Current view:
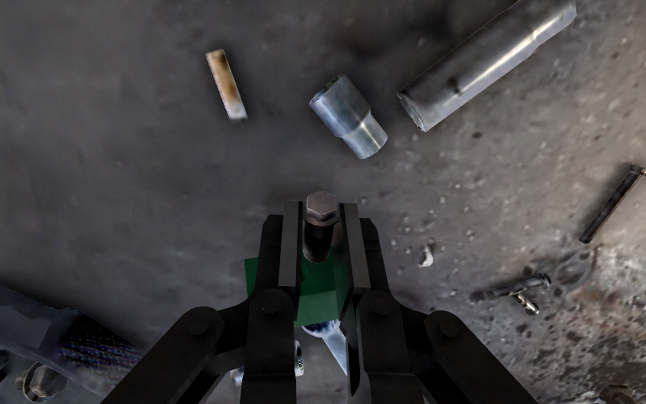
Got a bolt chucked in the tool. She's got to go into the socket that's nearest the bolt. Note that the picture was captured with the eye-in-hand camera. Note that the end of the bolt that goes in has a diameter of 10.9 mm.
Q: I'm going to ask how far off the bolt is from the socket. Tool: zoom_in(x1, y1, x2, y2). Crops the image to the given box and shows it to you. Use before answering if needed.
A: zoom_in(240, 190, 390, 340)
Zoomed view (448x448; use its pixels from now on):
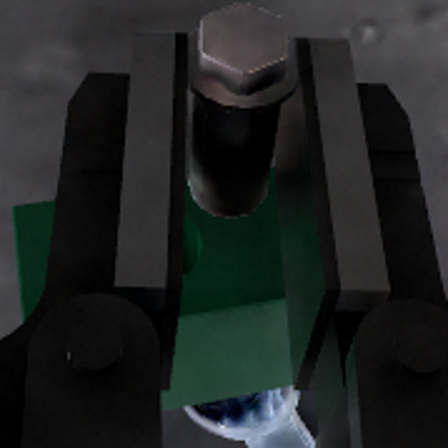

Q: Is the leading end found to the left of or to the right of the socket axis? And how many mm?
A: right, 9.4 mm

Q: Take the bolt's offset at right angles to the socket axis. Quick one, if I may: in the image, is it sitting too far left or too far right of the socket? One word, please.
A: right

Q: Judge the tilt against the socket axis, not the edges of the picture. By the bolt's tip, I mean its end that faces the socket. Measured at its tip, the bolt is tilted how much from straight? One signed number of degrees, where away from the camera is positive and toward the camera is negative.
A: -3°

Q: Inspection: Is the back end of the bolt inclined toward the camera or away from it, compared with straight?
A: The back end is inclined 3° away from the camera.

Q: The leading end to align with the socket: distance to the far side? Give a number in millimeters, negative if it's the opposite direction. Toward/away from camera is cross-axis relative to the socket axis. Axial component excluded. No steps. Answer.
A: -2.0

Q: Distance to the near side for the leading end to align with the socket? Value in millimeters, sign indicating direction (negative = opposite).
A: +2.0

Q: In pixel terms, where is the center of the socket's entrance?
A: (158, 244)

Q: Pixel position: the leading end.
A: (228, 185)

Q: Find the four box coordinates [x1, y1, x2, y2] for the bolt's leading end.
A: [188, 153, 268, 219]

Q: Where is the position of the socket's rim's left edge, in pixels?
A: (114, 241)

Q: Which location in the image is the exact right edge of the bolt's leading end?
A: (268, 187)

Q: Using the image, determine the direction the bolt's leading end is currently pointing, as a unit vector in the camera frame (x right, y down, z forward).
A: [-0.08, 0.68, 0.73]

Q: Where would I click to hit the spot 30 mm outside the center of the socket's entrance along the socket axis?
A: (161, 125)

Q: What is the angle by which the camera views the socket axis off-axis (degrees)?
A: 29 deg

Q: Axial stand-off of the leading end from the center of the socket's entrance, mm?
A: 13.9 mm

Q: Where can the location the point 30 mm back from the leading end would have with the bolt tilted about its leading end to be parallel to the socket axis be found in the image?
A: (244, 46)

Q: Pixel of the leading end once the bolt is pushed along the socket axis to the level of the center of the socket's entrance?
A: (222, 235)

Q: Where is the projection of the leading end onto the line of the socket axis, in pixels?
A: (159, 193)
